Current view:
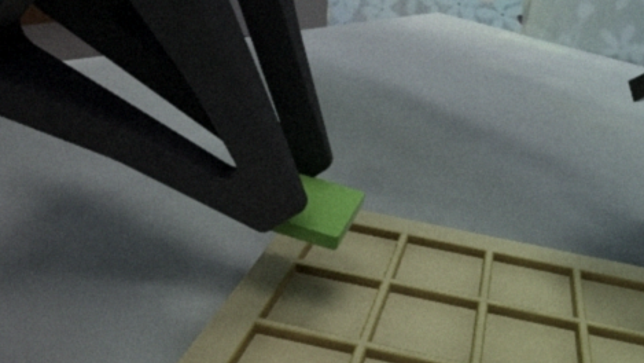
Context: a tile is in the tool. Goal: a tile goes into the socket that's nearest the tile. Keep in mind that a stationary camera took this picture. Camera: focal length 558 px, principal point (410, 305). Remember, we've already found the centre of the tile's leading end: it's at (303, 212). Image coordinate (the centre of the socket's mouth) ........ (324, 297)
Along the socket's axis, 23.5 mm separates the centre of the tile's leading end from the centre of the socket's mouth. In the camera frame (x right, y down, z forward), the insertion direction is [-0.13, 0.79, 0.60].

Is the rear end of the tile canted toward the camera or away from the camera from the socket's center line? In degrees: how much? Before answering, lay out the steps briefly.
Lower end at (303, 212)
10 mm back along its center line: (307, 175)
If it were straight, that would be at (303, 174)
The difference has a component of 0.6 px toward the camera
At about 1.8 px/mm, that's 0.6 / 1.8 = 0.3 mm
Its rear end leans asin(0.3 / 10) = 2° that way, so its lower end points away from the camera
Final answer: toward, 2°

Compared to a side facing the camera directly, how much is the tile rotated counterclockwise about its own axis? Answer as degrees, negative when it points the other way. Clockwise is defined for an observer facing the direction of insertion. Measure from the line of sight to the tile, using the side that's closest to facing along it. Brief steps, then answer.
Across its lower end, its midline runs from (255, 197) to (350, 226)
Square to the camera, that would run from (251, 203) to (352, 220)
So it's rolled about 16° clockwise
Final answer: -16

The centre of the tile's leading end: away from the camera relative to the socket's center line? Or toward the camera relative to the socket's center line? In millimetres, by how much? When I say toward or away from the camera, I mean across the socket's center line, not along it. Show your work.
Lower end at (303, 212), socket at (324, 297)
Gap along the axis ≈ 23.5 mm
Pushed straight in, it lands at (301, 288)
Its miss has a component of 8.4 px away from the camera
Scale that way ≈ 2.18 px/mm
Offset = 8.4 / 2.18 = 3.9 mm
Final answer: away, 3.9 mm

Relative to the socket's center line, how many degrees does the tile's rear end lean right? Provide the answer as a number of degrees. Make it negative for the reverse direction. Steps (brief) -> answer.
Lower end at (303, 212)
10 mm back along its center line: (307, 175)
If it were straight, that would be at (303, 174)
The difference has a component of 4.1 px right
At about 4.27 px/mm, that's 4.1 / 4.27 = 1.0 mm
Its rear end leans asin(1.0 / 10) = 6° that way, so its lower end points left
Final answer: 6

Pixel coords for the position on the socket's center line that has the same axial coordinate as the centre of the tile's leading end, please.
(328, 221)
